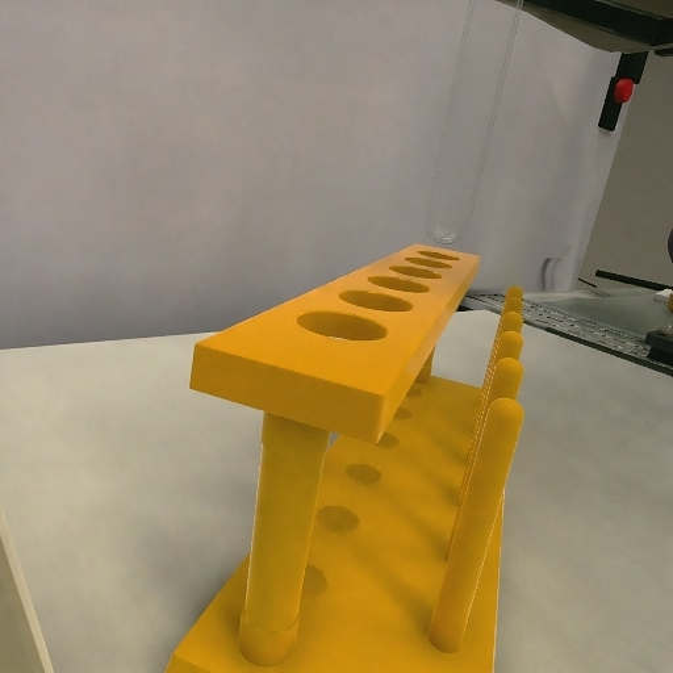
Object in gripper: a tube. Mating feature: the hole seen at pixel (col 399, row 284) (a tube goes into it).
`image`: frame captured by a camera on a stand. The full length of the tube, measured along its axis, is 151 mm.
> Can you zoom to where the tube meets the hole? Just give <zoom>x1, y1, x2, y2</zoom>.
<zoom>270, 0, 620, 350</zoom>
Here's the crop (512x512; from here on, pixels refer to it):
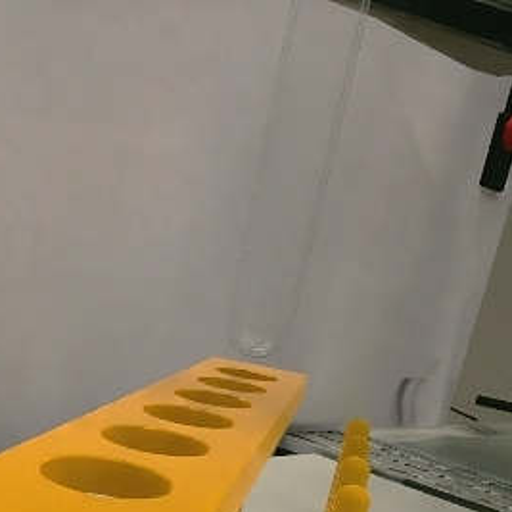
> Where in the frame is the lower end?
(251, 357)
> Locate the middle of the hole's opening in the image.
(188, 415)
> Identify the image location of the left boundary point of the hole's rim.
(143, 407)
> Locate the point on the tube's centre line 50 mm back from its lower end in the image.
(305, 117)
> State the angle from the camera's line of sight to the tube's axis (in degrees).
83°
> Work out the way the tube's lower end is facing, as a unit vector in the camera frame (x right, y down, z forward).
[-0.16, 0.93, 0.33]
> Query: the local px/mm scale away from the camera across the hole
0.8
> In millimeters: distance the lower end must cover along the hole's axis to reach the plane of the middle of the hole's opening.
16.7 mm
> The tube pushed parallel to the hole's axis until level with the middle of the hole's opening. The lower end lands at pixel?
(236, 428)
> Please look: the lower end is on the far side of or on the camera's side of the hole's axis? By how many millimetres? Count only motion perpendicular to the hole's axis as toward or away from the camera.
Can't tell exactly from this view: probably between 10.0 mm to the camera's side and 1.0 mm to the far side. I'd look again from closer, or from another side.
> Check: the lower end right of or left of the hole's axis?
right
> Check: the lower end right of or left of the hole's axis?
right
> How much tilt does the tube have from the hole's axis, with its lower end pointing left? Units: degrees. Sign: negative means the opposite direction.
1
